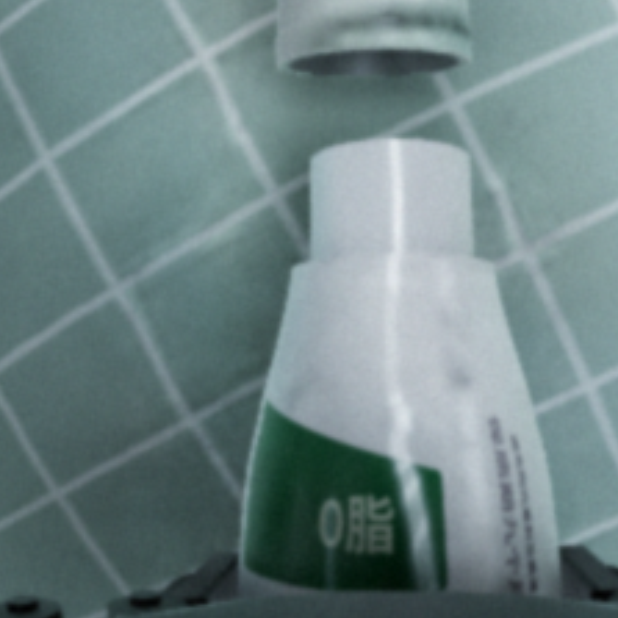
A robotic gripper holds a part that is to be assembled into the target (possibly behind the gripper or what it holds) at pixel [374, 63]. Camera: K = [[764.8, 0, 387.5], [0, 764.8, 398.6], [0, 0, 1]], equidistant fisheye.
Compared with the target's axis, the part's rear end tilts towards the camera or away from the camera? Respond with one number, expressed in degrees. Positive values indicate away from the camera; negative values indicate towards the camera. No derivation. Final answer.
-14
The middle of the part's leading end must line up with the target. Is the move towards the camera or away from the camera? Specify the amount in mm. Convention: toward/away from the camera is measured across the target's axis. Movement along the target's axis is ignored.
Can't tell exactly from this view: somewhere between 3 mm towards and 13 mm away. A closer look or another angle would help.
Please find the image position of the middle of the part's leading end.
[389, 161]
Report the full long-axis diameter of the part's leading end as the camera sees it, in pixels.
159 px
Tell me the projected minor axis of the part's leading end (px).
40 px
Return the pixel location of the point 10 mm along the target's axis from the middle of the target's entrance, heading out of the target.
[375, 113]
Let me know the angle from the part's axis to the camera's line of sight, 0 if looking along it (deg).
75°
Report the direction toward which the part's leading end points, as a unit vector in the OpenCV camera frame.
[-0.02, -1.00, -0.05]
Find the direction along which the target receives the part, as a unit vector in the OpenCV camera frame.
[-0.02, -0.96, -0.28]
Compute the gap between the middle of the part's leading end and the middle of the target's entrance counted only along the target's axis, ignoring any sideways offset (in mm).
20 mm
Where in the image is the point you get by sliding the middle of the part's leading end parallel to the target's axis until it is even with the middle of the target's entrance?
[387, 60]
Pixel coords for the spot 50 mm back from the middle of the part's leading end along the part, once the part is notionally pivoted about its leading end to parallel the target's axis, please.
[395, 414]
